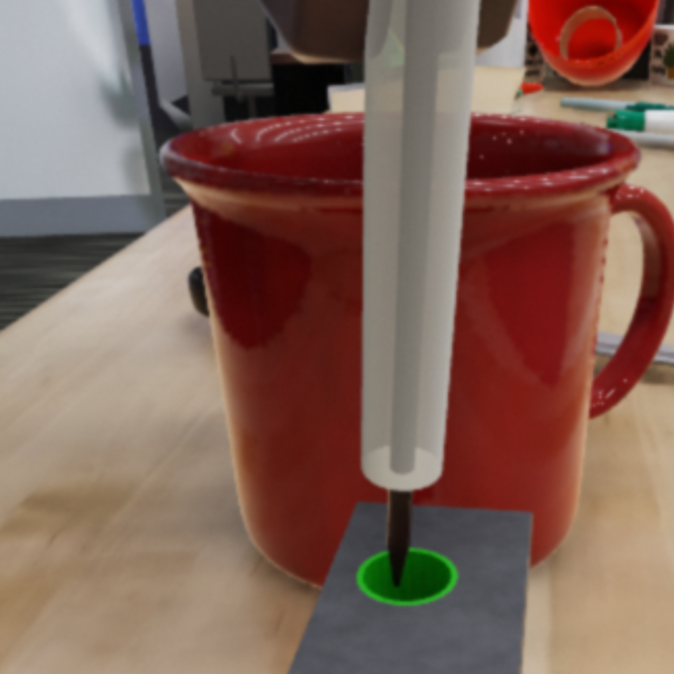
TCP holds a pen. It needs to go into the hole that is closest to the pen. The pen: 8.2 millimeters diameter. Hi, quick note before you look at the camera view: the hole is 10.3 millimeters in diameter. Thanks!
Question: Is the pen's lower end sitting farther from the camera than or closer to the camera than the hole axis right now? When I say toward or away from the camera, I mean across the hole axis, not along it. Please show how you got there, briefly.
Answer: Lower end at (396, 584), hole at (407, 575)
Gap along the axis ≈ 0.2 mm
Pushed straight in, it lands at (396, 586)
Its miss has a component of 10.6 px closer to the camera
Scale that way ≈ 4.94 px/mm
Offset = 10.6 / 4.94 = 2.1 mm
So: closer
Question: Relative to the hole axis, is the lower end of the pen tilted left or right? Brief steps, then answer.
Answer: Lower end at (396, 584)
50 mm back along its center line: (420, 91)
If it were straight, that would be at (378, 78)
The difference has a component of 40.2 px right
At about 12.77 px/mm, that's 40.2 / 12.77 = 3.1 mm
Its tail end leans asin(3.1 / 50) = 4° that way, so its lower end points left
So: left
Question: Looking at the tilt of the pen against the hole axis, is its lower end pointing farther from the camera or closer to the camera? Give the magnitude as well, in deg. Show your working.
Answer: If it were straight, the pen would be seen about 55° from end-on
It's seen about 48° from end-on
Its tail end leans 55 - 48 = 7° closer to the camera, so its lower end points farther from the camera
So: 7 deg farther
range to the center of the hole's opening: 10.1 cm
